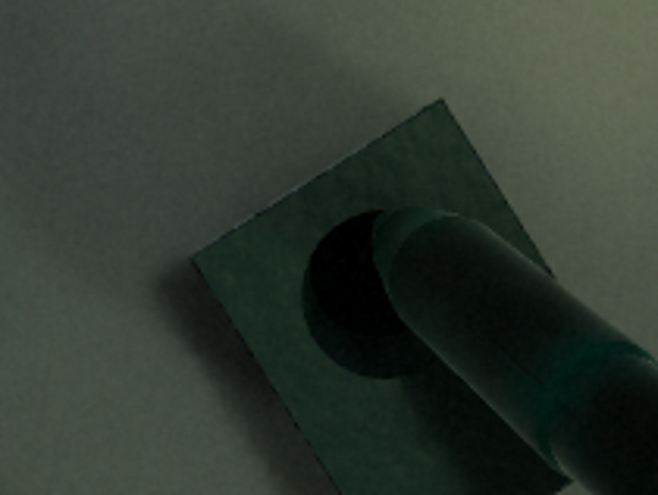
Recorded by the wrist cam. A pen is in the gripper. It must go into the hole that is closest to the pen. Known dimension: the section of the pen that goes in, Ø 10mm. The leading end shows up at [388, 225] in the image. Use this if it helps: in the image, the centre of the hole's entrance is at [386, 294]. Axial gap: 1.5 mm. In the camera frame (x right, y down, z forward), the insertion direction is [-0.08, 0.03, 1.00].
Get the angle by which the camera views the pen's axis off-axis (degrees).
26.9
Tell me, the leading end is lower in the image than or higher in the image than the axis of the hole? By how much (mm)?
6 mm higher
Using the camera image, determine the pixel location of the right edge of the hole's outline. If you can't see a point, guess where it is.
[470, 293]
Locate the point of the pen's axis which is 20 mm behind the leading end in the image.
[478, 302]
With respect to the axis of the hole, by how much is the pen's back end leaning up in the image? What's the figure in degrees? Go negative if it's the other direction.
-15.0
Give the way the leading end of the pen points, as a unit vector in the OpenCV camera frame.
[-0.40, -0.24, 0.89]
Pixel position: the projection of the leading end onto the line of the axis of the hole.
[386, 295]
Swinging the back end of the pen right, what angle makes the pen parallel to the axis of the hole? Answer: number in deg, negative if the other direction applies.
-18.9
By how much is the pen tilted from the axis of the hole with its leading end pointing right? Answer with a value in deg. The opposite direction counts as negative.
-18.9
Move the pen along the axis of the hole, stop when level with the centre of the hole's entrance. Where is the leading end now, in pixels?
[388, 224]
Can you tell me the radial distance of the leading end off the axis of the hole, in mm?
6
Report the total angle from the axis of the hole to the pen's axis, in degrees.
24.5
